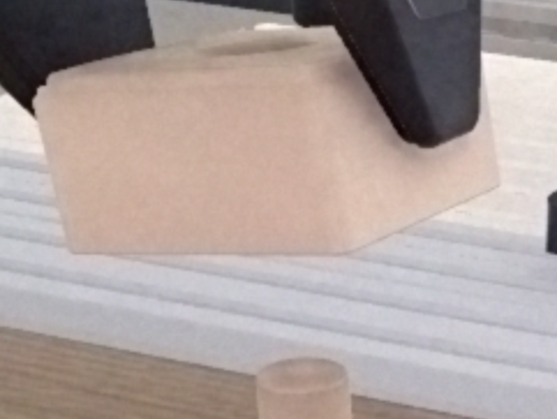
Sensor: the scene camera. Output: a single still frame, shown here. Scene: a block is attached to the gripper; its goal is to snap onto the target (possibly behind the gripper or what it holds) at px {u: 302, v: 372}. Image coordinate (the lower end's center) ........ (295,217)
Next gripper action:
Swing the block's back end 6° right and 6° toward the camera, pivoting on its lower end. Move the block 0.5 mm left and 2.0 mm toward the camera. Then slide it straight on.
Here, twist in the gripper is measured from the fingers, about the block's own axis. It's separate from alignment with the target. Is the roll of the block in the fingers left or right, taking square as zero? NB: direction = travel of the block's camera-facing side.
left
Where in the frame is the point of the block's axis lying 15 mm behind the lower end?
(264,54)
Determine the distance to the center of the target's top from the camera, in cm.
18.1 cm
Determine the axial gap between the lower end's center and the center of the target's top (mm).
14.7 mm
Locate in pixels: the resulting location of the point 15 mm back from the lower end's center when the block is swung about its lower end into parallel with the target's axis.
(283,56)
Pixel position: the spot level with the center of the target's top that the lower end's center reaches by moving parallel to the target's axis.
(307,364)
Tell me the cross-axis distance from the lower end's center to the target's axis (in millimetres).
2.1 mm
